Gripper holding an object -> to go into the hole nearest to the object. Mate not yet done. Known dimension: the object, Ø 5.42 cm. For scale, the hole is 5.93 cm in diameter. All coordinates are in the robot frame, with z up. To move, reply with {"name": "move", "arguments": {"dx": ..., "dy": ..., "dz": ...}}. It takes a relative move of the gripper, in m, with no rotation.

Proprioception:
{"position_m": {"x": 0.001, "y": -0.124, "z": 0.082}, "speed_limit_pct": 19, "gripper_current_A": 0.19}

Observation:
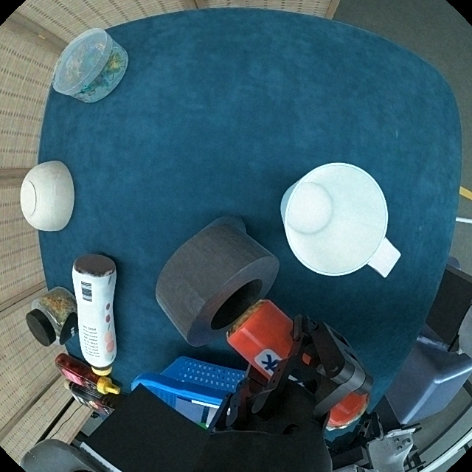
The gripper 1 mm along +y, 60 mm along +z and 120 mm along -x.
{"name": "move", "arguments": {"dx": -0.120, "dy": 0.001, "dz": 0.060}}
